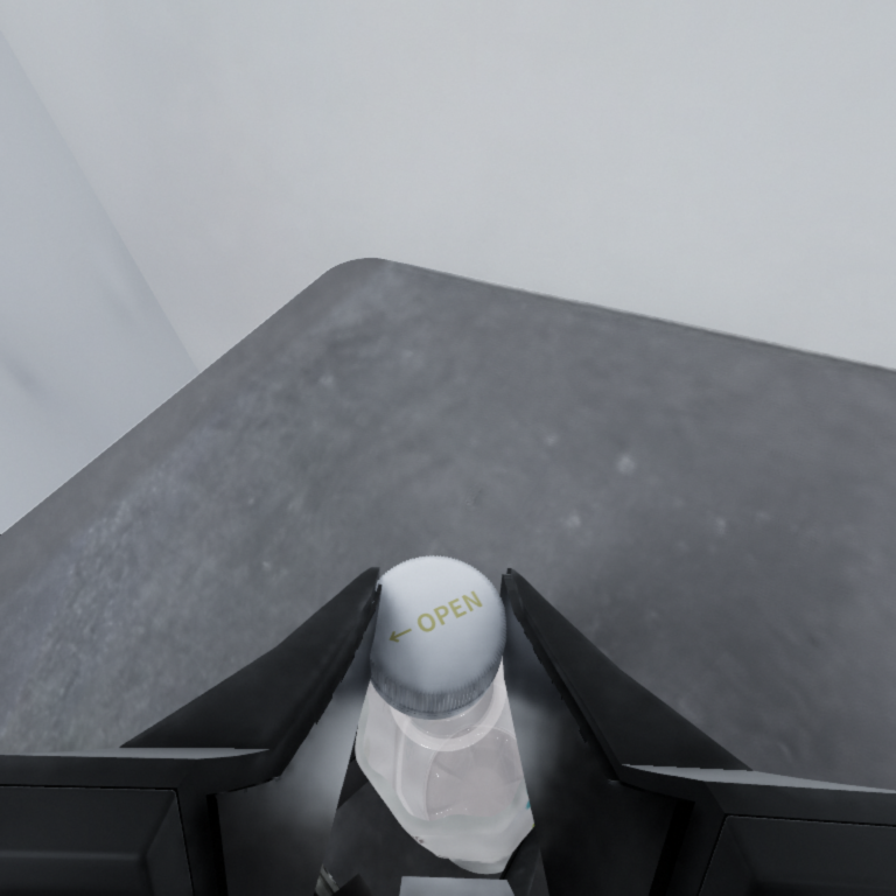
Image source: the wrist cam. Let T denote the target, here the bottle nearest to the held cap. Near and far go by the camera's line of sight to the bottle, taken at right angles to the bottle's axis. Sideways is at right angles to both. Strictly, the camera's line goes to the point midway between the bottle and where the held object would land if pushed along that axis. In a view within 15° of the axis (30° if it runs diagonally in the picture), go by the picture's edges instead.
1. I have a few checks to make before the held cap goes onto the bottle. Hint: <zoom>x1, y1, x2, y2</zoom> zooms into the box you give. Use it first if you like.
<zoom>330, 540, 550, 760</zoom>
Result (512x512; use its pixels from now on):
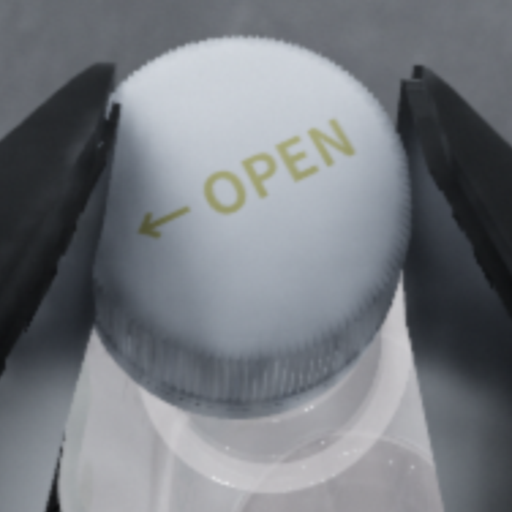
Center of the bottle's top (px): [258, 292]
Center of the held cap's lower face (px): [237, 251]
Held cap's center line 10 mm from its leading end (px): [242, 205]
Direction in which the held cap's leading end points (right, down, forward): [-0.06, 0.69, 0.72]
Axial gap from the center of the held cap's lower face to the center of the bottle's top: 12.5 mm
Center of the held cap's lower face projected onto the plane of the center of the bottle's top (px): [253, 295]
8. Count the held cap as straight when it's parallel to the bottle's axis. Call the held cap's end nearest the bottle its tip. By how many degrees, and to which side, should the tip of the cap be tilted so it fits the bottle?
10° to the right
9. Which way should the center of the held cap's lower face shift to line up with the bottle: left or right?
Right
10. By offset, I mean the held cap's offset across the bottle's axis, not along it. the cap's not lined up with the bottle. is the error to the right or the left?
to the left
